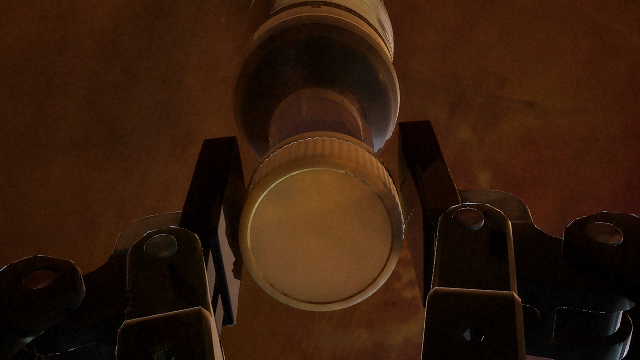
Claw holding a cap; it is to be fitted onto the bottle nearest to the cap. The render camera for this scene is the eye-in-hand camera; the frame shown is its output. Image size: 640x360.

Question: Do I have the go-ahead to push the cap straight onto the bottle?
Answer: No. Tilt the cap's rear end 4° further from the camera, pivoting on its leading end. Then guide it straight on.
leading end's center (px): (321, 205)
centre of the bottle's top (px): (320, 164)
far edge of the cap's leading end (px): (323, 275)
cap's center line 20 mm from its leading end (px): (321, 241)
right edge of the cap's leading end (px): (398, 203)
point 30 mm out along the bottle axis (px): (322, 214)
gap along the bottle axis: 25.4 mm
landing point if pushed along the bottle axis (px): (320, 164)
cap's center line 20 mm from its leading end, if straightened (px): (322, 248)
